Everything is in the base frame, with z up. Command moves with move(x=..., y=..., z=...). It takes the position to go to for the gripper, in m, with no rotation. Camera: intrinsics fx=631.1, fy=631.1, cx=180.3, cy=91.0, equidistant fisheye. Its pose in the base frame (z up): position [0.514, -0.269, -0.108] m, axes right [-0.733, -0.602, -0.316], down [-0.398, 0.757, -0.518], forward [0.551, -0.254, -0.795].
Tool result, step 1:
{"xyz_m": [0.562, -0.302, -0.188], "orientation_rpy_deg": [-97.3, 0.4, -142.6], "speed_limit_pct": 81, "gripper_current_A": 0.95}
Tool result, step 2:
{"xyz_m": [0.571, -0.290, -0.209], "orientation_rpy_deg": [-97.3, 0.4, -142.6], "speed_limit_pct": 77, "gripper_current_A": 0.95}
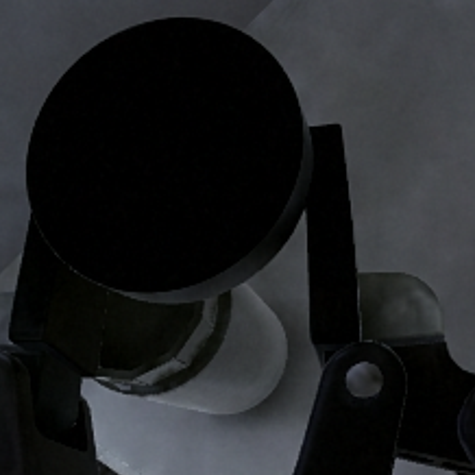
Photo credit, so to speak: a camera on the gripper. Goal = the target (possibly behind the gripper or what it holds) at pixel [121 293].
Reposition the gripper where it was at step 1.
move(x=0.562, y=-0.302, z=-0.188)

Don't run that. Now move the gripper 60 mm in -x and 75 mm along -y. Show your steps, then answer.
Now at [0.571, -0.290, -0.209]
Move by [-0.060, -0.075, 0.000]
x: 0.571 - 0.060 = 0.511
y: -0.290 - 0.075 = -0.365
z: -0.209 + 0.000 = -0.209
So: move(x=0.511, y=-0.365, z=-0.209)

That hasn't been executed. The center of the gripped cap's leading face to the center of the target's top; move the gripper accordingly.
move(x=0.583, y=-0.266, z=-0.244)
